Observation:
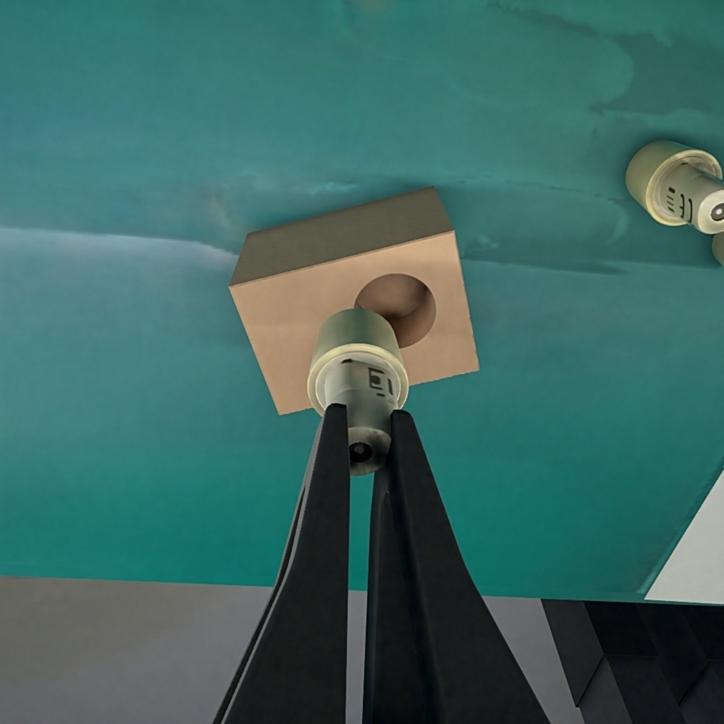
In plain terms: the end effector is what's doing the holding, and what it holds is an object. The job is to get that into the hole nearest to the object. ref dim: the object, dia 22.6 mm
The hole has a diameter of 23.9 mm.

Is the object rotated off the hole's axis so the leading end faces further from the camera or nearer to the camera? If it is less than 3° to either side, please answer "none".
none
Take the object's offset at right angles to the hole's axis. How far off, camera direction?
5.6 mm too close to the camera.
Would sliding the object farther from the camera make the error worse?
No
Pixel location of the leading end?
[356, 344]
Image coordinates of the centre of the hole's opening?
[394, 312]
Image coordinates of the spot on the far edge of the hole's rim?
[398, 348]
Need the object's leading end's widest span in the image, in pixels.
81 px
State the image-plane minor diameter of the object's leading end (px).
71 px
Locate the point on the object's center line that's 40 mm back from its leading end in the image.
[360, 449]
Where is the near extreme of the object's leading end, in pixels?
[351, 307]
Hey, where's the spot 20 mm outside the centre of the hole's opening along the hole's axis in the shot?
[400, 347]
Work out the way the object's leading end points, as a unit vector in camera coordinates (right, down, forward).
[-0.03, -0.53, 0.85]
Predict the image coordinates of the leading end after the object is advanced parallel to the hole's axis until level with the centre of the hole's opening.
[353, 299]
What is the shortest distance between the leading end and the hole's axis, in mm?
12.4 mm
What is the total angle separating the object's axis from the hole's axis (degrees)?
1°
